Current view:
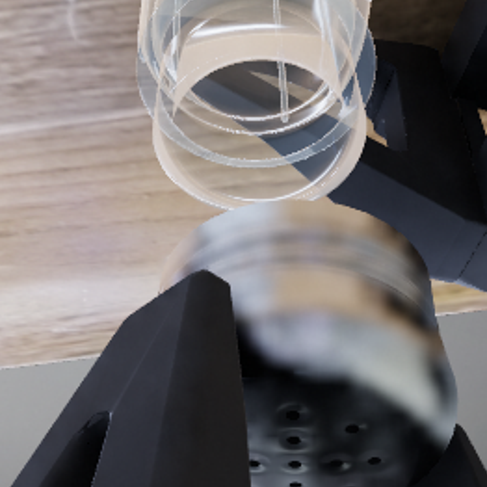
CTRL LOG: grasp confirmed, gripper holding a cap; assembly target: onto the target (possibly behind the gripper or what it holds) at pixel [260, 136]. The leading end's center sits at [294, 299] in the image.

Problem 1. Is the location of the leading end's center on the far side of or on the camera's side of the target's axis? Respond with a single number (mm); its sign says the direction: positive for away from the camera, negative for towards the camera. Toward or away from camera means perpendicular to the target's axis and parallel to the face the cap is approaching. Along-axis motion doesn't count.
9

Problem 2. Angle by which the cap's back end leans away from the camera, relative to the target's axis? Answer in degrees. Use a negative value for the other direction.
-1

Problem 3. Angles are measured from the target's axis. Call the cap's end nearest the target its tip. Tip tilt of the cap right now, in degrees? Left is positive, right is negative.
-4°

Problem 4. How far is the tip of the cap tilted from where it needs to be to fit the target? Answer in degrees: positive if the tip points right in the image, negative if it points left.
+4°

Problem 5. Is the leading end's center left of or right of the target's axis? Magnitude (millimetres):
right, 3 mm

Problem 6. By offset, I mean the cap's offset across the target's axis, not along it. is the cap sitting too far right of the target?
yes

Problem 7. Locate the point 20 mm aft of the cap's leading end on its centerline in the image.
[295, 451]

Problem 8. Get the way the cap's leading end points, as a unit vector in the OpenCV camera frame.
[0.02, -0.60, 0.80]

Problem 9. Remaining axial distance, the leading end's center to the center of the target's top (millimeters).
22 mm

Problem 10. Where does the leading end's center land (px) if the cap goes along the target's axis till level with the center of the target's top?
[284, 181]

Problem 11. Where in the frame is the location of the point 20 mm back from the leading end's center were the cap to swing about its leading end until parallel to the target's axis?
[308, 452]
